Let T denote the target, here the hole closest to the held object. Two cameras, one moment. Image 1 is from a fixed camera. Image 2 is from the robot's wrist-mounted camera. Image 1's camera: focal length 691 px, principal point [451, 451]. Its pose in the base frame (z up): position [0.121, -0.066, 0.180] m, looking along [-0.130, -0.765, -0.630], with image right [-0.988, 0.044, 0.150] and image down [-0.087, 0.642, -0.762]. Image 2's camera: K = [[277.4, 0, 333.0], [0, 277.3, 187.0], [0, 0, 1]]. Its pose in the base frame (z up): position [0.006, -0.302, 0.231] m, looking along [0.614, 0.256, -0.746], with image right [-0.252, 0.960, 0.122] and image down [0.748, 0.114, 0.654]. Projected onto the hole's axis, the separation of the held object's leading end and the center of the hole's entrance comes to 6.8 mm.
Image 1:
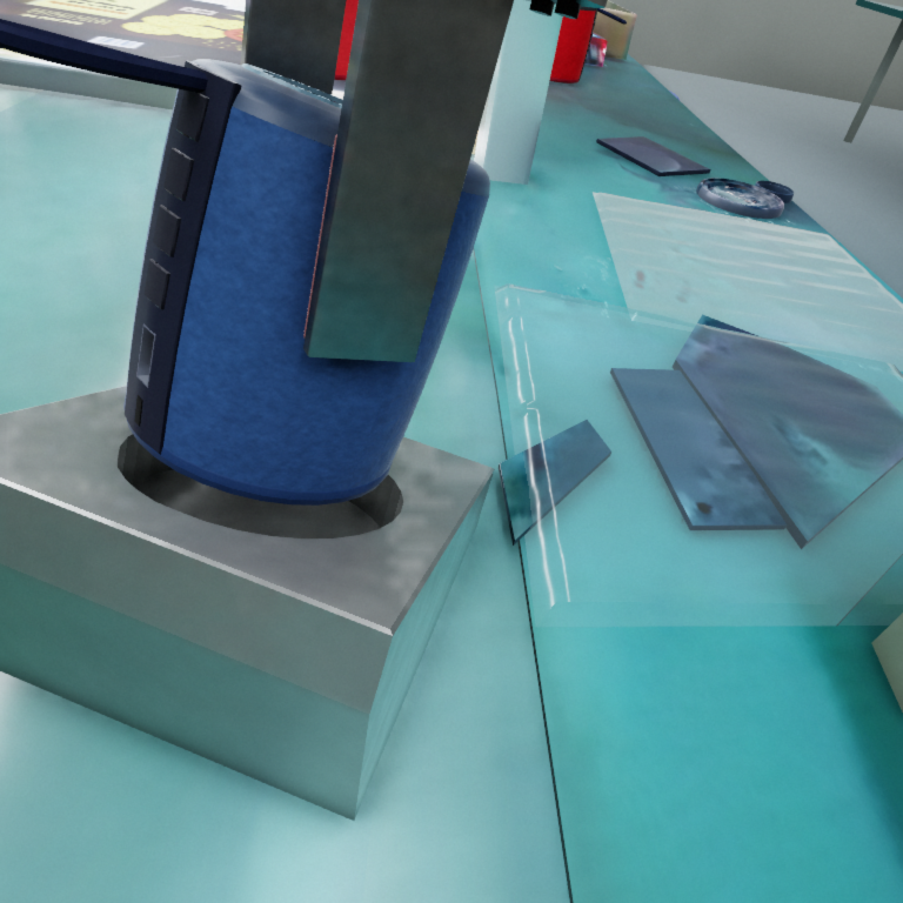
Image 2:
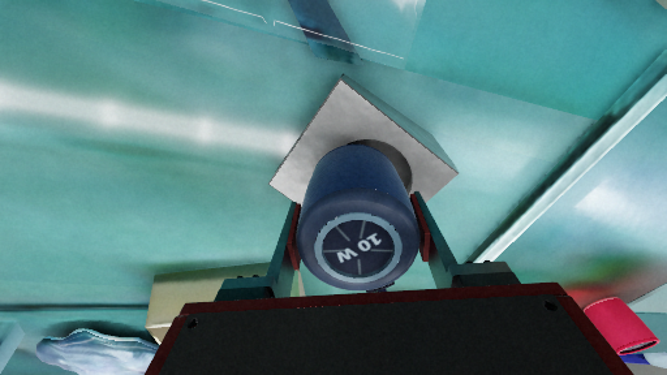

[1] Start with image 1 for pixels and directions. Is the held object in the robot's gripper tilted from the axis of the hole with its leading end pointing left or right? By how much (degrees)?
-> Left, 3°
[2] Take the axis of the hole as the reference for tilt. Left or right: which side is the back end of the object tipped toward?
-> Right
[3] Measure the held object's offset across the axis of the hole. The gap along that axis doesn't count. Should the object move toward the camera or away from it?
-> toward
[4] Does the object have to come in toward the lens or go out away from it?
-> in
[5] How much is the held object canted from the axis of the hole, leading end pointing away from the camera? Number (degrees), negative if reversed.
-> 8
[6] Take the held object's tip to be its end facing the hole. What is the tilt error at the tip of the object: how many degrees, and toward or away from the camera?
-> 8° away from the camera
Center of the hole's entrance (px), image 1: [268, 470]
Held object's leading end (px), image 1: [264, 432]
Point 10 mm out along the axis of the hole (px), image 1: [275, 437]
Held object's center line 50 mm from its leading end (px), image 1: [309, 265]
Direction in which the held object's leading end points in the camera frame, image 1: [-0.34, 0.85, 0.40]
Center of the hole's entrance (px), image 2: [367, 181]
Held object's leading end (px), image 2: [354, 184]
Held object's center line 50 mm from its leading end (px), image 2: [355, 215]
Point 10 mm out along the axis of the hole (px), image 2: [366, 186]
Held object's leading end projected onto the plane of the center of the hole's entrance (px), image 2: [355, 181]
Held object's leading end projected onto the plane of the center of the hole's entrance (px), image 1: [260, 454]
